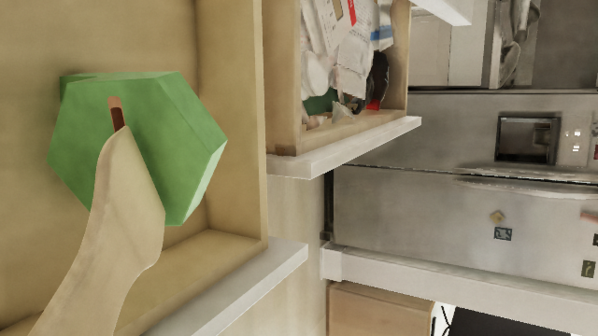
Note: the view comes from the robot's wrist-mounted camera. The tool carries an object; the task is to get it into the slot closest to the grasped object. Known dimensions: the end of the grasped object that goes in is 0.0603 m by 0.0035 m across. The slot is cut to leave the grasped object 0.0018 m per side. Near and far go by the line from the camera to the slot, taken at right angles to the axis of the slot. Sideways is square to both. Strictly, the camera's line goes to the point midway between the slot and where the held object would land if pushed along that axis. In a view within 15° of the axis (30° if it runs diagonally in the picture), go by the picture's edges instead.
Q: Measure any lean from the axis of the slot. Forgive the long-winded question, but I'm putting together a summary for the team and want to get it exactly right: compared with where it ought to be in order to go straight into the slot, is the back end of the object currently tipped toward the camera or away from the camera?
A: Toward
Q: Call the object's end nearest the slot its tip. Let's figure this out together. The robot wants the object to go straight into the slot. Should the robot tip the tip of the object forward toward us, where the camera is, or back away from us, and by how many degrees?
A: Forward toward us, 18 degrees.
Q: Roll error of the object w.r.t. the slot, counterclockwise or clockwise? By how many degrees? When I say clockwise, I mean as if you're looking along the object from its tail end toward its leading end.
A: counterclockwise, 12°
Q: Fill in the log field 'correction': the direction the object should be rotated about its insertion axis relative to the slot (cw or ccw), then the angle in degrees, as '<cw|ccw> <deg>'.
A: cw 12
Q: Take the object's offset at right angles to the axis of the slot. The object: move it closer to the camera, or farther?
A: Farther
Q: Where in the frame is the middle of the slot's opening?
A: (126, 158)
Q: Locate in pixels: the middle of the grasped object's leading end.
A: (145, 170)
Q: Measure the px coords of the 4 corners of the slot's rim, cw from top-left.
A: (109, 107), (120, 106), (141, 205), (131, 205)
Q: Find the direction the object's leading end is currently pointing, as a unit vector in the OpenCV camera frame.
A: [-0.23, -0.25, 0.94]
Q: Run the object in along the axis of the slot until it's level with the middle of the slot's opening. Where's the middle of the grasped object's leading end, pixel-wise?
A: (149, 168)
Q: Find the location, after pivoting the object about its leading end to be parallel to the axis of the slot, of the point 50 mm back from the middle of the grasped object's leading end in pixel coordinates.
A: (100, 203)
